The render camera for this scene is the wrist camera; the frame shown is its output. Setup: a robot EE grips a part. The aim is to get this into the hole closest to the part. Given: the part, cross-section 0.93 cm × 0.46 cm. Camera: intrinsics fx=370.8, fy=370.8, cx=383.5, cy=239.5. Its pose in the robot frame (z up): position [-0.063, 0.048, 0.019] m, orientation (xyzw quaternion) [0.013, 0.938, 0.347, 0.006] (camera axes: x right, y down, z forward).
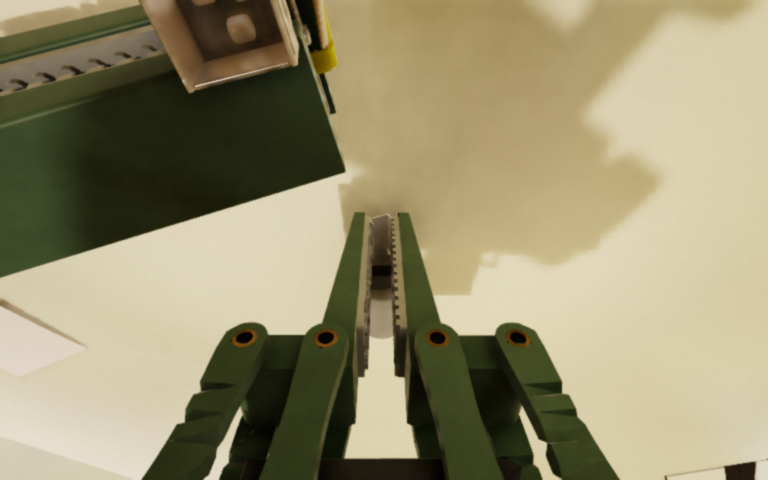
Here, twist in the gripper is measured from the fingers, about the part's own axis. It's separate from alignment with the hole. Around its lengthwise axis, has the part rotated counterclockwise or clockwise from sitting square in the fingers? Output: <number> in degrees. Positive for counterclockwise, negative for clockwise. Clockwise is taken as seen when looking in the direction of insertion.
23
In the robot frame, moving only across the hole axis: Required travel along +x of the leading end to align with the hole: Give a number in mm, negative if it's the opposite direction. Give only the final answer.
0.4
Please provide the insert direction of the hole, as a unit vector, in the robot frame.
[0.00, 1.00, 0.00]
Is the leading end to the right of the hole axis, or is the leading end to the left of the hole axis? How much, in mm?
right, 0.7 mm
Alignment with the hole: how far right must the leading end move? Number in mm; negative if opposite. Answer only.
-0.7
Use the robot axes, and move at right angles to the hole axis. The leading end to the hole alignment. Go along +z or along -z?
+z
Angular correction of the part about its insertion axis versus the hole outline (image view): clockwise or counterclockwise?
clockwise
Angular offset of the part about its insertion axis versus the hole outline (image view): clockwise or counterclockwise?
counterclockwise
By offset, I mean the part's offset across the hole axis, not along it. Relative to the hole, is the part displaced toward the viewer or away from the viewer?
Away from the viewer
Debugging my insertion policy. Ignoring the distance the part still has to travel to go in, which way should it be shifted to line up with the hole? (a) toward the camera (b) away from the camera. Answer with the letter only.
a
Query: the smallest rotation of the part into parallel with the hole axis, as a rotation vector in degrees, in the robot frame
[-1, 0, 2]
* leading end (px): [380, 253]
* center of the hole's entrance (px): [379, 270]
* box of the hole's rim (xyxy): [366, 265, 392, 276]
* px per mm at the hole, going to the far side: 1.6
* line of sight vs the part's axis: 49°
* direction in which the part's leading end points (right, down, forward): [-0.01, 0.77, 0.63]
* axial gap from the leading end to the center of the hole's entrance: 3.3 mm
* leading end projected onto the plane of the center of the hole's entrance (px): [380, 258]
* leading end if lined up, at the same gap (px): [379, 265]
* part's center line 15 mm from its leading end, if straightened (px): [379, 227]
